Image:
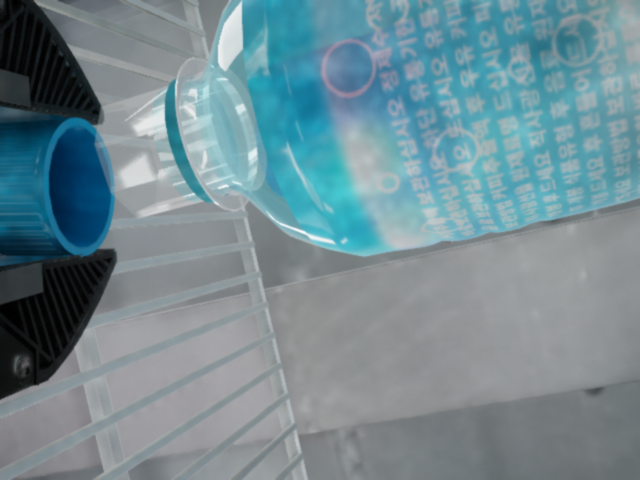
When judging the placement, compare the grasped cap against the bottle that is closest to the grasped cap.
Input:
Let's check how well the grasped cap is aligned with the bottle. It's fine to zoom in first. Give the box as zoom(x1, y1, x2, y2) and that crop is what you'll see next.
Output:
zoom(0, 0, 270, 270)
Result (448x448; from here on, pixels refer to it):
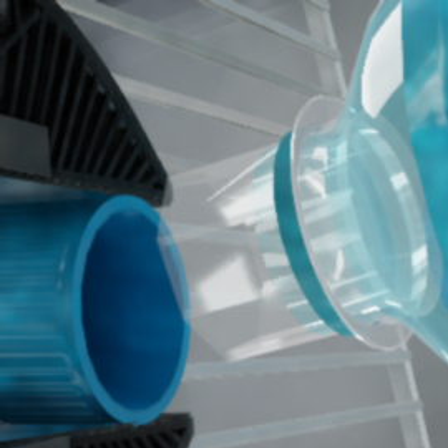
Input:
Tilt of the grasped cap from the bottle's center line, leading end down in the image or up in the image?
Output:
down
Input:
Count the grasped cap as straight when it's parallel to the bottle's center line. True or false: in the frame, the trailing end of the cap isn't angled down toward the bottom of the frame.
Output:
True
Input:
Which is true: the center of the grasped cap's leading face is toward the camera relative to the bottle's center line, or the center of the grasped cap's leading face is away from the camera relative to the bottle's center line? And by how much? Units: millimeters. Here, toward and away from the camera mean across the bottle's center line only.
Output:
4.6 mm away
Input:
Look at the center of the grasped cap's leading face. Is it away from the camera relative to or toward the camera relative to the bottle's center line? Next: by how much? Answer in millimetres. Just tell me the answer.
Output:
4.6 mm away
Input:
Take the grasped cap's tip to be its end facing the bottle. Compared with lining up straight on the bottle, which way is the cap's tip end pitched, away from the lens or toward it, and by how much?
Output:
Away from the lens, 3°
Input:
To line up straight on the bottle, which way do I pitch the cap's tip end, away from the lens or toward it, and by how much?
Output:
Toward the lens, 3°
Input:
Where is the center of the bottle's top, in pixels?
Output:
[216, 266]
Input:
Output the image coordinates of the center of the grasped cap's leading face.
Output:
[137, 311]
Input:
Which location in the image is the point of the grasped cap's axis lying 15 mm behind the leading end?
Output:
[38, 314]
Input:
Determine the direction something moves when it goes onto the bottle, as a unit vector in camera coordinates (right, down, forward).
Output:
[0.93, -0.22, -0.29]
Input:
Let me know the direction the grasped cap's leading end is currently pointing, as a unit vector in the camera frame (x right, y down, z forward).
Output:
[0.98, -0.02, -0.20]
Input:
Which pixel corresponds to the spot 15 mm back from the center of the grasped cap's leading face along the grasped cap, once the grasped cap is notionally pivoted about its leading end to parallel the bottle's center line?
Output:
[47, 336]
